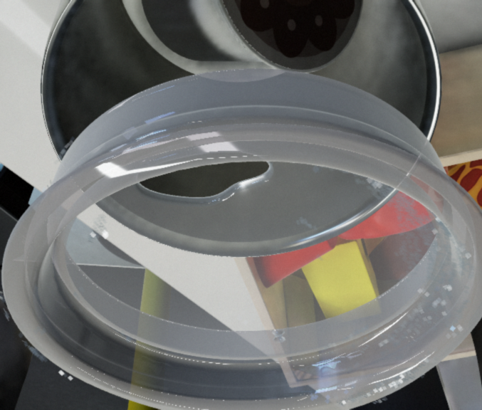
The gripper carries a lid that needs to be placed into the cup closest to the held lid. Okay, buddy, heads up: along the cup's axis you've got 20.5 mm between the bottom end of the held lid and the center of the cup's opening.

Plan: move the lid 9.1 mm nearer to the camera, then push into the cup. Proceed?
Not yet. Swing the lid's rear end 4° nearer to the camera, pivoting on its leading end. Then make that move, and slide it straight in.
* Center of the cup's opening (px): [246, 126]
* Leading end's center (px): [250, 231]
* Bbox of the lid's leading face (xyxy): [51, 68, 447, 331]
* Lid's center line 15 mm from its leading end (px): [252, 300]
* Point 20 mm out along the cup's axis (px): [250, 192]
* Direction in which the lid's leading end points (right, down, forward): [-0.05, -0.73, 0.68]
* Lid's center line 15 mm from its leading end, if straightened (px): [254, 296]
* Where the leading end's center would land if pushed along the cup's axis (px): [246, 162]
